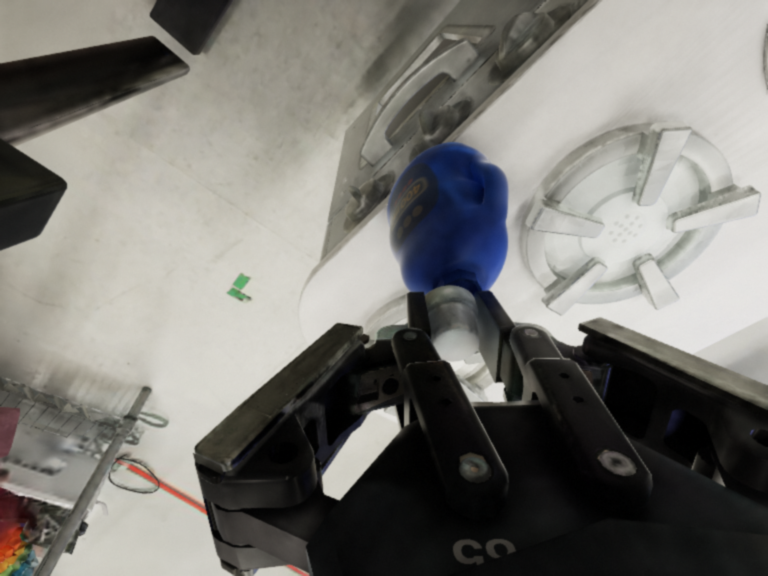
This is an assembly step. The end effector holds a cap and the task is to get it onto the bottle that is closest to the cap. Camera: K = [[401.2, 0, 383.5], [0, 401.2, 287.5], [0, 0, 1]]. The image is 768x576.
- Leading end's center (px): [447, 307]
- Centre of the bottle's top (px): [460, 296]
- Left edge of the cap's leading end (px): [419, 313]
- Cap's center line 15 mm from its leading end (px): [452, 330]
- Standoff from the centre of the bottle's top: 2.4 mm
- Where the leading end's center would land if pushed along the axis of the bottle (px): [446, 303]
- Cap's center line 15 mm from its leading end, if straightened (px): [452, 331]

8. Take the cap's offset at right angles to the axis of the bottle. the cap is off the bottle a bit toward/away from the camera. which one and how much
away, 2.1 mm
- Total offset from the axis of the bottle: 7.2 mm
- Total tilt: 0 degrees
